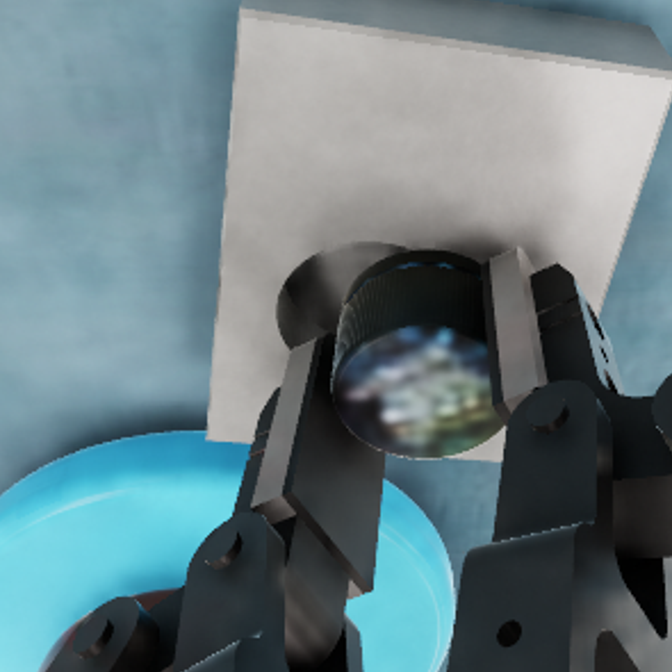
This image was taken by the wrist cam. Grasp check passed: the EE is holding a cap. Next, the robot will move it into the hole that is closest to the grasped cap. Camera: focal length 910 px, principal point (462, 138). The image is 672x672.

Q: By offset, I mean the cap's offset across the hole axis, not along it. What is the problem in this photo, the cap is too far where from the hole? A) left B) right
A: B
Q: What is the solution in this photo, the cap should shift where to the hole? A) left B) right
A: A
